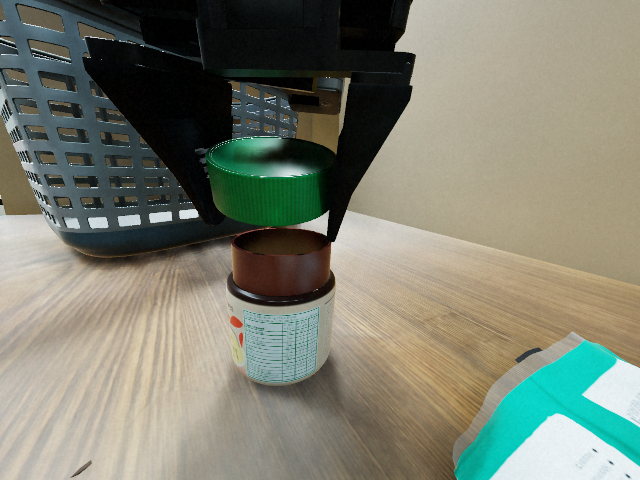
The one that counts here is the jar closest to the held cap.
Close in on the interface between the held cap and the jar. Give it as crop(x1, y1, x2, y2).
crop(170, 130, 370, 330)
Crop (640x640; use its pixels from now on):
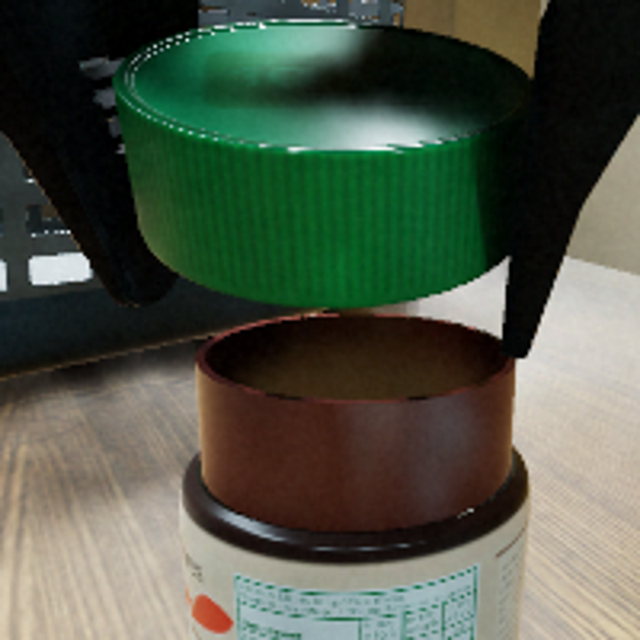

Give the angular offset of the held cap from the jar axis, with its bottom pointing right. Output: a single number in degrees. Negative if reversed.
1

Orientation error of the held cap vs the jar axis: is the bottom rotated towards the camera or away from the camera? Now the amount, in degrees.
21° away

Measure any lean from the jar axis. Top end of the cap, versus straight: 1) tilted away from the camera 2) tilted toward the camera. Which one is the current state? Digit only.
2

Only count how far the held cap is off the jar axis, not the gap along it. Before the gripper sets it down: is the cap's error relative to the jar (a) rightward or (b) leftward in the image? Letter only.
b

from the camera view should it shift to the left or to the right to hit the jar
to the right

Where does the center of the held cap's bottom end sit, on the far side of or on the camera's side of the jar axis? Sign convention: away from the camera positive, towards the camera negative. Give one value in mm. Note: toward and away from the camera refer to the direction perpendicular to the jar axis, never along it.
3.8
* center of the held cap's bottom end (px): (339, 205)
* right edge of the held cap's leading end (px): (520, 208)
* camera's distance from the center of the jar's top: 14.3 cm
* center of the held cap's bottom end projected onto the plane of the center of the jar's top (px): (340, 343)
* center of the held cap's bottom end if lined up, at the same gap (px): (361, 208)
